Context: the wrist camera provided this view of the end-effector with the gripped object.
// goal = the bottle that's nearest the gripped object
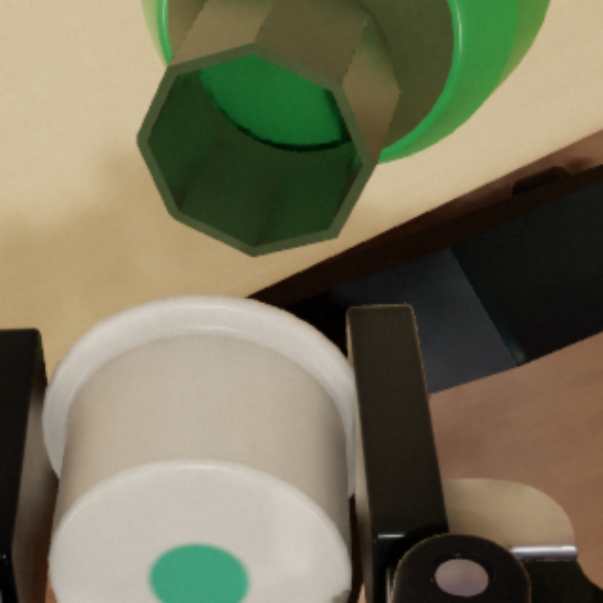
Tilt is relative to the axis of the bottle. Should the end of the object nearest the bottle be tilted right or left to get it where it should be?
right

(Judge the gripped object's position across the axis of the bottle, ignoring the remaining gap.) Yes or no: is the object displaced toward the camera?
No

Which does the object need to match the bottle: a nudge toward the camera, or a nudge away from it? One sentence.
It needs a nudge toward the camera.

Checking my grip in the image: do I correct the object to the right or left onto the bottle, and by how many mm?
Left, 7.2 mm

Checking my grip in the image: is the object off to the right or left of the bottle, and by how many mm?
Right, 7.2 mm

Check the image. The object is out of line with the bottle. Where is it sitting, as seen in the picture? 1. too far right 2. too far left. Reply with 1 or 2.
1
